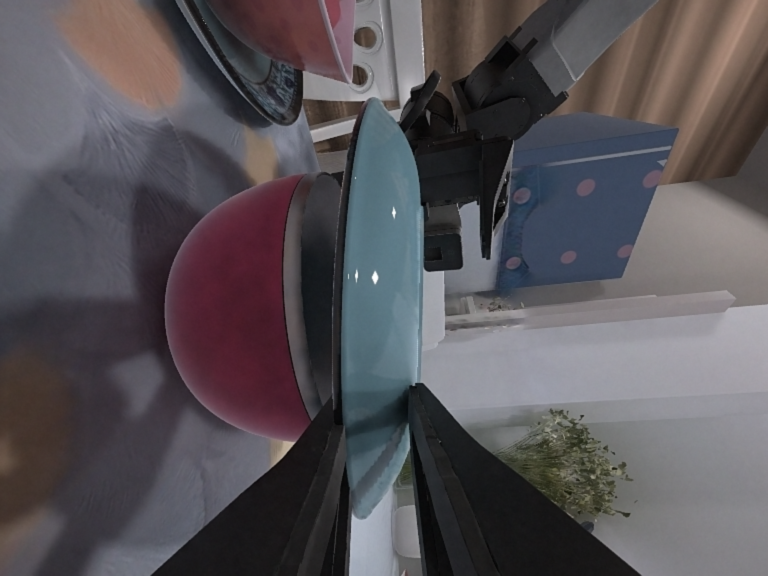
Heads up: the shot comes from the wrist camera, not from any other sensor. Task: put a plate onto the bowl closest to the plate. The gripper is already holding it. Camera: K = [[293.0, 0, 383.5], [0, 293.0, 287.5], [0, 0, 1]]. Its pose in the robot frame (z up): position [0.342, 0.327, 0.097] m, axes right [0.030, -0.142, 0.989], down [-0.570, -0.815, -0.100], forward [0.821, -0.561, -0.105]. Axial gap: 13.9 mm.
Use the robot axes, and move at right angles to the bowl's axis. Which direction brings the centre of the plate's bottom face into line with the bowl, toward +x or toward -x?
-x
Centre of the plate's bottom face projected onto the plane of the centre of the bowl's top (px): [354, 304]

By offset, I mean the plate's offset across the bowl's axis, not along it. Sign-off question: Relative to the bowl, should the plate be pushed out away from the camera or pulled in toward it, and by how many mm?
In toward the camera, 10.6 mm
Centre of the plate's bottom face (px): [379, 301]
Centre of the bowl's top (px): [349, 302]
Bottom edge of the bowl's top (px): [360, 428]
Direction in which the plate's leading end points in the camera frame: [-0.99, -0.02, 0.11]

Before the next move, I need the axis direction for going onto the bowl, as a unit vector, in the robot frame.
[0.00, 0.00, -1.00]
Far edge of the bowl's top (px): [369, 300]

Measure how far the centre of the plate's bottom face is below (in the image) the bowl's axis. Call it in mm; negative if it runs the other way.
1.0

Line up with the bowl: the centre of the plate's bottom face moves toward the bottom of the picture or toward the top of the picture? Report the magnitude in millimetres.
Up, 1.0 mm

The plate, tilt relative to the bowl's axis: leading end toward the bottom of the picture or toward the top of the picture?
Up

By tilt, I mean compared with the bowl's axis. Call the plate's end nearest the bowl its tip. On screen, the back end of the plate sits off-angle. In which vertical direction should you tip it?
Up
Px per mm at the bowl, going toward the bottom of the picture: 2.0

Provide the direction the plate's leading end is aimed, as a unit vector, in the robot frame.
[0.07, 0.10, -0.99]
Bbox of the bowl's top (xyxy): [300, 170, 371, 440]
